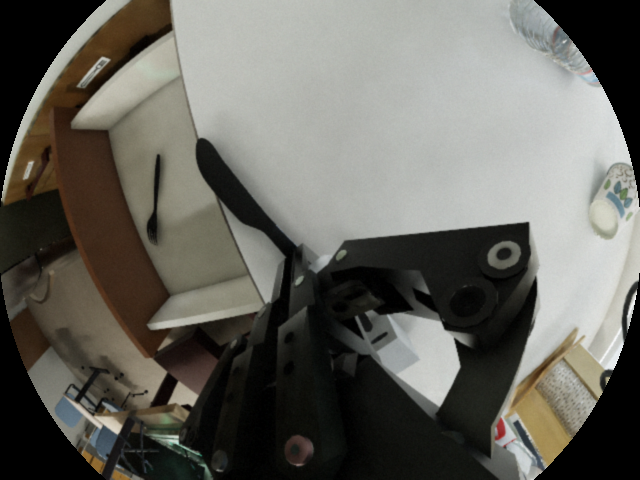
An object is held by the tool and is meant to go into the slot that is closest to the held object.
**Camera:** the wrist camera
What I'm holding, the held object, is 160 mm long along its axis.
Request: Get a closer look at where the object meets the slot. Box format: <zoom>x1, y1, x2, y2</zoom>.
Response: <zoom>320, 280, 420, 380</zoom>
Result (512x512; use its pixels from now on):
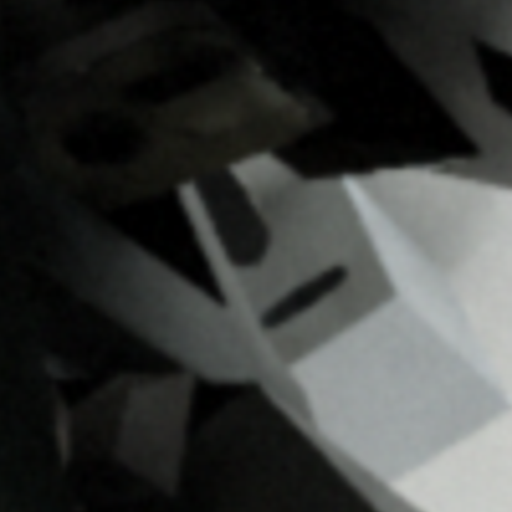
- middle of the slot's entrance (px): [303, 297]
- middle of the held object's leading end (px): [257, 257]
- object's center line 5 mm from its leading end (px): [235, 237]
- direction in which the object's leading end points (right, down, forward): [0.67, 0.72, 0.19]
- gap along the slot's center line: 13.6 mm
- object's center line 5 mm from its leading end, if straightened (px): [236, 238]
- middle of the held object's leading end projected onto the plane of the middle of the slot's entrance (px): [311, 305]
